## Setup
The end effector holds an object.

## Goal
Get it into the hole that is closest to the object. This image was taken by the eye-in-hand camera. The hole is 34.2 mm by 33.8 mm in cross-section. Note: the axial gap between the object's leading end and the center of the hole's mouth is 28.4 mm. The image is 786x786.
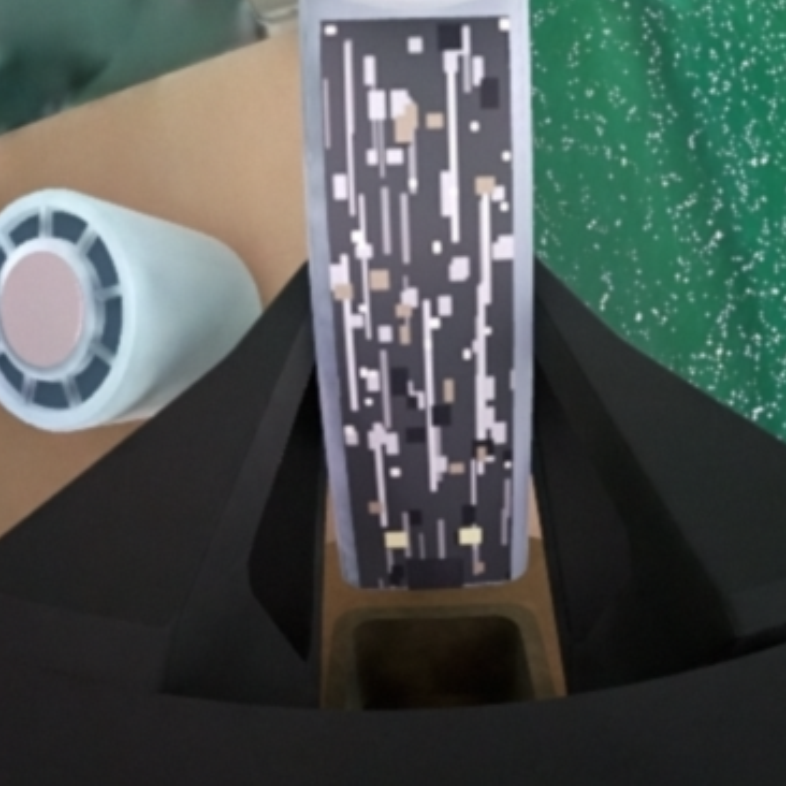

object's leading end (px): (431, 535)
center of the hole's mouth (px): (438, 676)
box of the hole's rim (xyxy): [342, 613, 544, 744]
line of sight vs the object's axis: 51 degrees
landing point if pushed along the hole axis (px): (434, 633)
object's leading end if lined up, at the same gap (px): (436, 578)
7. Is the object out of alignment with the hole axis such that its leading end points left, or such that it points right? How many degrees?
1 degree right
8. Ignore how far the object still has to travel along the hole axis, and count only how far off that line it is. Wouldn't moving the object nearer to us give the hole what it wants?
Yes
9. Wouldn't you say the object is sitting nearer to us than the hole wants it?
No
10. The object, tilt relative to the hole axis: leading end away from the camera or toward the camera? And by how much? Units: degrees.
1 degree toward
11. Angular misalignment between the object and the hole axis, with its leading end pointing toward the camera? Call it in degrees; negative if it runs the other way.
1
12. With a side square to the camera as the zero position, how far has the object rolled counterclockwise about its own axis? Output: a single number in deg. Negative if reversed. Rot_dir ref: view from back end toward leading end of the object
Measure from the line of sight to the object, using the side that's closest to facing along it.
1
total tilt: 1 degree
